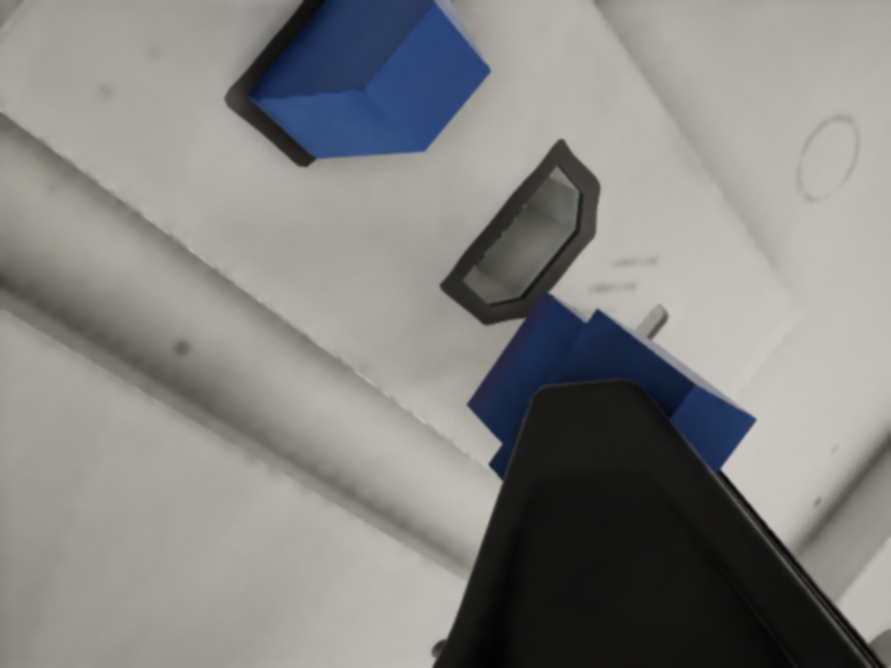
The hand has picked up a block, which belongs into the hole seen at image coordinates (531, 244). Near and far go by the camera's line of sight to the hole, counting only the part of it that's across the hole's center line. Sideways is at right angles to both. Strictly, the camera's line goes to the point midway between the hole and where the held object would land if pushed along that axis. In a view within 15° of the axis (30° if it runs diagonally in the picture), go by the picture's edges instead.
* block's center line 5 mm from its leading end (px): (548, 379)
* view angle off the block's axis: 45°
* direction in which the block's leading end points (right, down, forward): [-0.46, -0.46, 0.75]
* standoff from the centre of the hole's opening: 8.7 mm
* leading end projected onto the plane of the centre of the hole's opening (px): (486, 329)
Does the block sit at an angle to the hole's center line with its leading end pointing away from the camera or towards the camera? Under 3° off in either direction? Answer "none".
none
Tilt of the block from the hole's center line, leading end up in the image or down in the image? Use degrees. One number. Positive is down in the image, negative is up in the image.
-4
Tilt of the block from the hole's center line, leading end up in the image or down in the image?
up
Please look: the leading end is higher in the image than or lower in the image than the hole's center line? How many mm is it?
12.0 mm lower
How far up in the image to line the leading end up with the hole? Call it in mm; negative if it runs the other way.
+12.0
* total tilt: 5°
